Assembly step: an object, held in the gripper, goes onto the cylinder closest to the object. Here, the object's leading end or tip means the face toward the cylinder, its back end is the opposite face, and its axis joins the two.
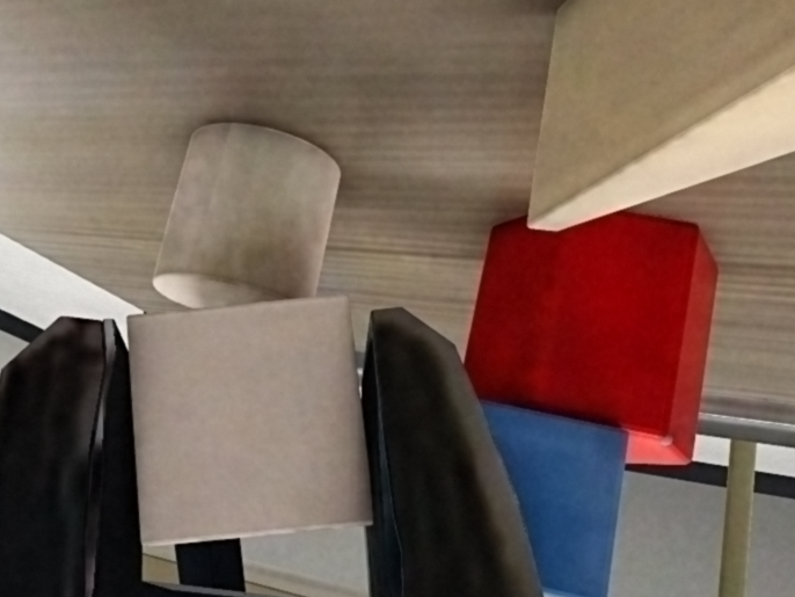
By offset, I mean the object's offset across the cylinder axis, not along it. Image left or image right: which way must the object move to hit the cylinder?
Image left
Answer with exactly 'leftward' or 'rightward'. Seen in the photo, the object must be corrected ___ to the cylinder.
leftward
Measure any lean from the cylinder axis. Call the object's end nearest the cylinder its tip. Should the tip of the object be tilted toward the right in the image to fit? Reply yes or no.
yes
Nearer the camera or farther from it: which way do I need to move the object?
Farther from it.
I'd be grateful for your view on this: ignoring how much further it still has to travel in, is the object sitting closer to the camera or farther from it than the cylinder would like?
closer
